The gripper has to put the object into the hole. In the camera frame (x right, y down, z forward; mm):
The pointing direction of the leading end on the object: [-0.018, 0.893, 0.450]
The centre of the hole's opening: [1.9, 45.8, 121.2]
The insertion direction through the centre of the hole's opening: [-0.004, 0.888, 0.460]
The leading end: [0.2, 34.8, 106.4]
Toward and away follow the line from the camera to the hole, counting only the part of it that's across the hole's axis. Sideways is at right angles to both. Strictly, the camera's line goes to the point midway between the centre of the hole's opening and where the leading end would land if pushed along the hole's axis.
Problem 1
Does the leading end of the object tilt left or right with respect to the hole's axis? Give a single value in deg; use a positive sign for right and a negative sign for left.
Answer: -1

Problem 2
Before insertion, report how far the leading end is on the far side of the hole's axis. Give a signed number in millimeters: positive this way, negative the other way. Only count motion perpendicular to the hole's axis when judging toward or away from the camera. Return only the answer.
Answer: -8.1

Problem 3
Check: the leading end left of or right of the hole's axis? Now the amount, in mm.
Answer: Left, 1.6 mm

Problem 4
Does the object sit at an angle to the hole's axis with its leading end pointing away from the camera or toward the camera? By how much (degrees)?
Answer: Toward, 1°
